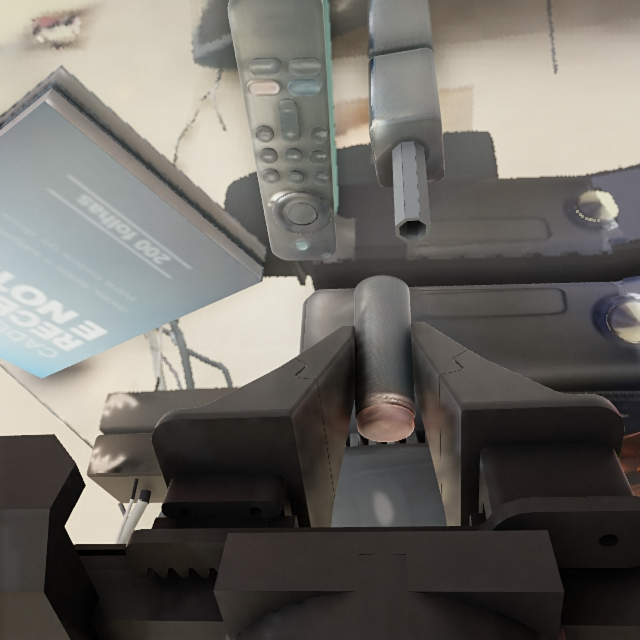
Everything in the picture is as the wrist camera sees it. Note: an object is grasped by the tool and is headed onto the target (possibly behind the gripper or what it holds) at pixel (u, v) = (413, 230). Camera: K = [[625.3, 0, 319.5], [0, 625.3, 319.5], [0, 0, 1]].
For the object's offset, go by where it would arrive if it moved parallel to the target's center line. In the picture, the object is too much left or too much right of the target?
Too much left
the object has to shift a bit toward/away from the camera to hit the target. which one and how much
away, 6 mm
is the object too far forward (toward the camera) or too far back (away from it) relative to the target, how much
too far forward, 6 mm
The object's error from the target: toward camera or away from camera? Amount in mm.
Toward camera, 6 mm.
